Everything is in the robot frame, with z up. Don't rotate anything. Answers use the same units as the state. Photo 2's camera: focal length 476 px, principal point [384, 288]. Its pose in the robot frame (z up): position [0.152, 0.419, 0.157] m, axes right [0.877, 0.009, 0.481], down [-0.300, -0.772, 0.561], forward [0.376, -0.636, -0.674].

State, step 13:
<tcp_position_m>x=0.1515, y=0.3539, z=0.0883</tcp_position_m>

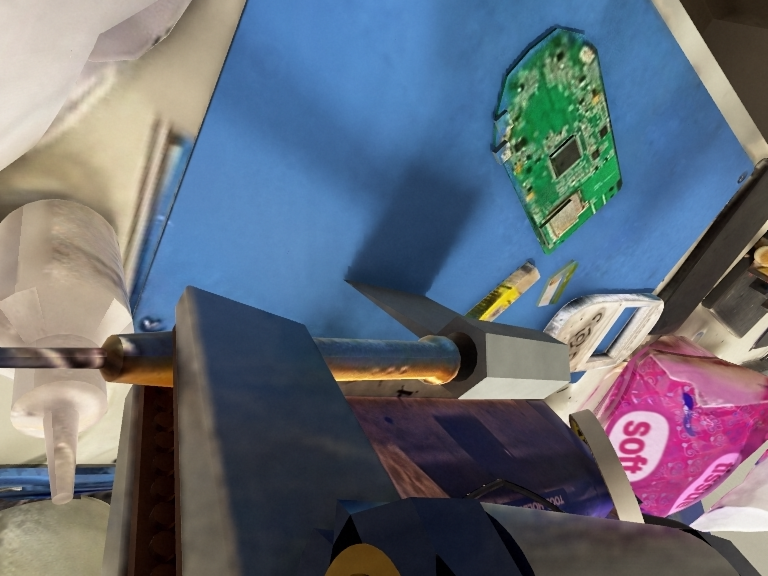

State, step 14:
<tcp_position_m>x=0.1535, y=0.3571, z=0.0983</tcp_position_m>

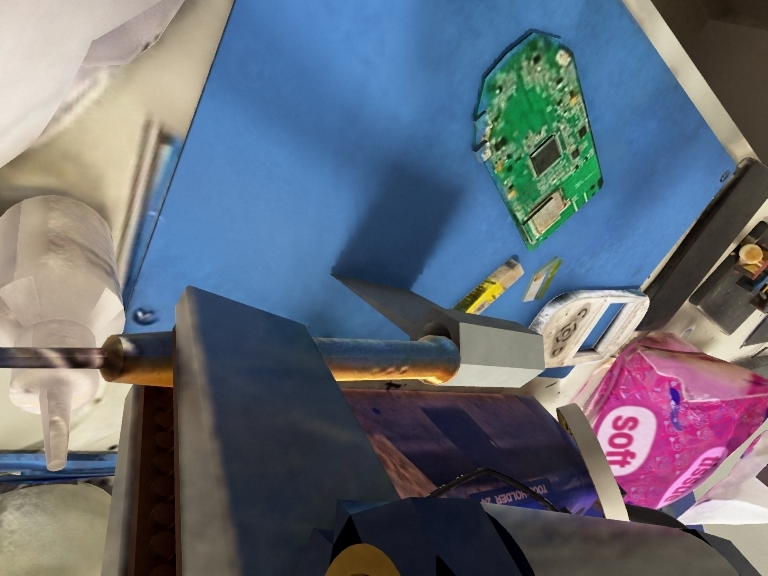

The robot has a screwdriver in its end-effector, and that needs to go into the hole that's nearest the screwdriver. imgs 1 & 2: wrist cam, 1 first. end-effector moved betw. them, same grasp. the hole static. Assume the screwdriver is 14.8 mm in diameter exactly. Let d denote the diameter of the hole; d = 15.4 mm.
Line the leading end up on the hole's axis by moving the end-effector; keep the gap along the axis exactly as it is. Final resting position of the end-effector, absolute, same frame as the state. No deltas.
x=0.1536, y=0.3573, z=0.0911
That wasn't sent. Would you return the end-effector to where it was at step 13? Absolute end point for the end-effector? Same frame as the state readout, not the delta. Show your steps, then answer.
Now at x=0.1535, y=0.3571, z=0.0983
Move by x=-0.0020, y=-0.0032, z=-0.0100
x: 0.1535 - 0.0020 = 0.1515
y: 0.3571 - 0.0032 = 0.3539
z: 0.0983 - 0.0100 = 0.0883
=> x=0.1515, y=0.3539, z=0.0883
